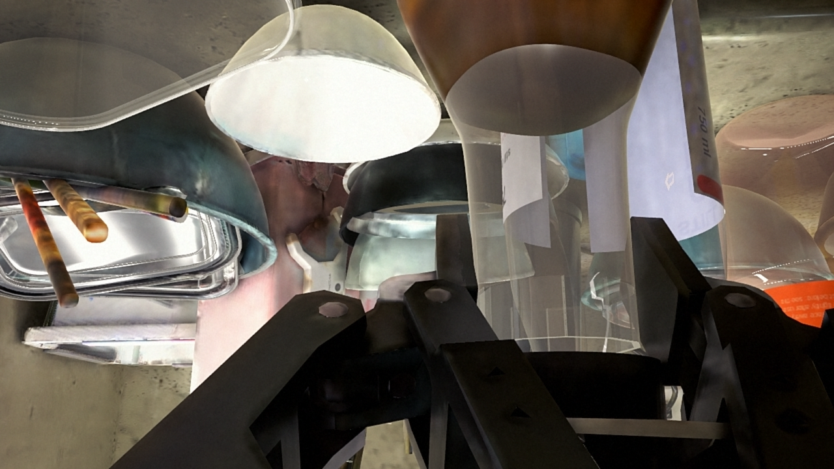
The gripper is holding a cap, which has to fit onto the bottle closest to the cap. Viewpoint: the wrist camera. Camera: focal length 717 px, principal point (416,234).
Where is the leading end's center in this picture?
(559,362)

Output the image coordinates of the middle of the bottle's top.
(556,348)

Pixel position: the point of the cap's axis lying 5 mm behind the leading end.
(560,387)

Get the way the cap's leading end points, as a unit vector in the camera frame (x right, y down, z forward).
[0.02, -0.96, 0.27]

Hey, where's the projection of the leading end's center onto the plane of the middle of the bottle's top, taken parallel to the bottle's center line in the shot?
(558,345)

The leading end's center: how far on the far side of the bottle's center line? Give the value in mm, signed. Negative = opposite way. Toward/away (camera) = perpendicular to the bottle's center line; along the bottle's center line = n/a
-4.5

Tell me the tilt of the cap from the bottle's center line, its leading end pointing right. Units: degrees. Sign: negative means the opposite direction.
1

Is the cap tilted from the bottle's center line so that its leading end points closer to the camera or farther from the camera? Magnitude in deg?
1° closer

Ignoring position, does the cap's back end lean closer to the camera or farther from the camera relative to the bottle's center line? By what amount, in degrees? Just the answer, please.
1° farther

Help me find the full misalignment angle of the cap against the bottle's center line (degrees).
1
